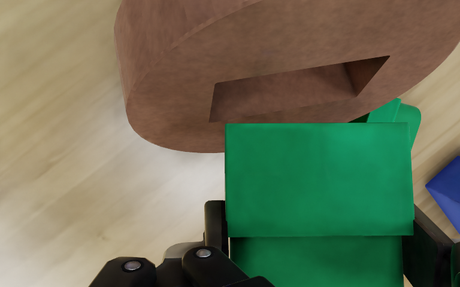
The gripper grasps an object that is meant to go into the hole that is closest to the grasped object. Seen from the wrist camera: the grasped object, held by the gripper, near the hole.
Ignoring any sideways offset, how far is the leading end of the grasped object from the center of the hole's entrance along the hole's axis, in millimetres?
17 mm

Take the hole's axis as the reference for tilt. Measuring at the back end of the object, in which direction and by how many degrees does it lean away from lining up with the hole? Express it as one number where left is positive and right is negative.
+15°

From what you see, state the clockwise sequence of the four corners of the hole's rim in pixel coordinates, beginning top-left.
(214, 83), (391, 55), (356, 97), (208, 123)

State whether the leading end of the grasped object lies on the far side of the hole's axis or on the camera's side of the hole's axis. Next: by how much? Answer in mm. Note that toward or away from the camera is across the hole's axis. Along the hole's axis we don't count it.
0 mm

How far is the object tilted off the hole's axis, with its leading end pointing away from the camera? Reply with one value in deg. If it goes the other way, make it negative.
-9

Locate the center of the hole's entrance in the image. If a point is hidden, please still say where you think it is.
(294, 91)

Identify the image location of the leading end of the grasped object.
(308, 129)

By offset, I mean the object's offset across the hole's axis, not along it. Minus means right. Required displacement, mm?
1 mm

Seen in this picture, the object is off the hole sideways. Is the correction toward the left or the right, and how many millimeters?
Toward the left, 1 mm

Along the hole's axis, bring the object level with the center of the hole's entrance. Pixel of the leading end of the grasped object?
(296, 90)

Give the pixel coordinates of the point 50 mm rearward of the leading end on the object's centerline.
(313, 266)

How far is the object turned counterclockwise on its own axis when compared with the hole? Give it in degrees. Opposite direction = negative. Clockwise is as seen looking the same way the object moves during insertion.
7

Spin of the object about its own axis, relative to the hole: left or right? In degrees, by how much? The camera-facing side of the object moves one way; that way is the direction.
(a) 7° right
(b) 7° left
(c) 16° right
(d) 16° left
b

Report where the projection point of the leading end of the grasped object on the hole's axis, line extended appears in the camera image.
(307, 130)

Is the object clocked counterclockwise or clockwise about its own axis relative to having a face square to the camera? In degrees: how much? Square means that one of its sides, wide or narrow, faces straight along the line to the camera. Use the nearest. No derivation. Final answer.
clockwise, 11°
